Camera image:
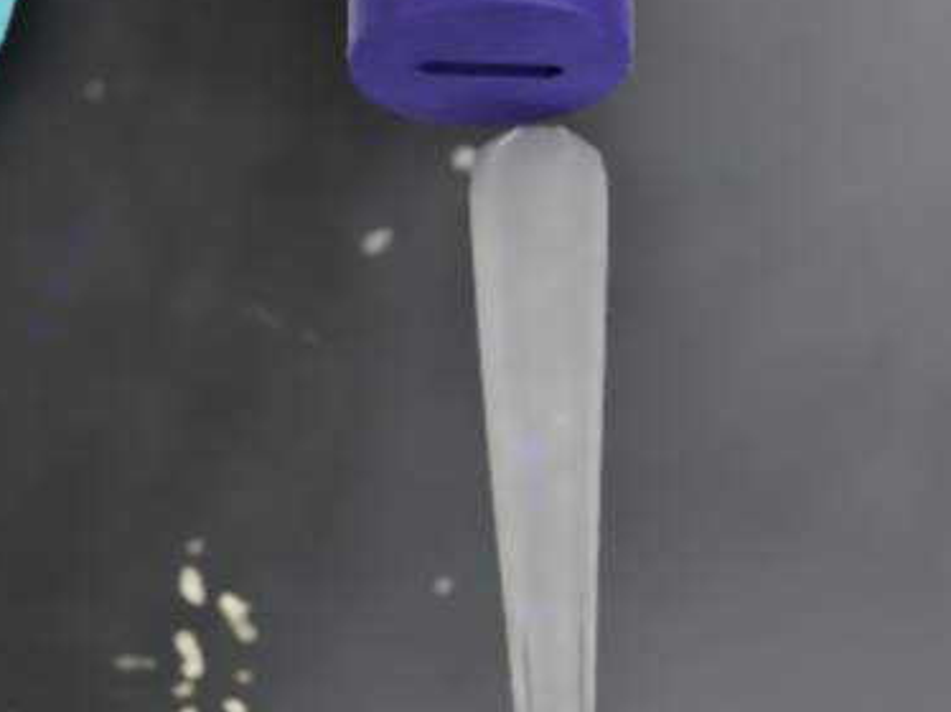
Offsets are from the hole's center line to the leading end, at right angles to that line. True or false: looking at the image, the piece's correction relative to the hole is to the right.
False

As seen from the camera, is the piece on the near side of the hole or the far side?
far

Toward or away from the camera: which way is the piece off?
Away from the camera

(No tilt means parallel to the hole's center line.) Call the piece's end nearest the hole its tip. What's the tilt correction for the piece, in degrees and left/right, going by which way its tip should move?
2° right

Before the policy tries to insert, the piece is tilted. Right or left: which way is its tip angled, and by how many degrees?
Left, 2 degrees
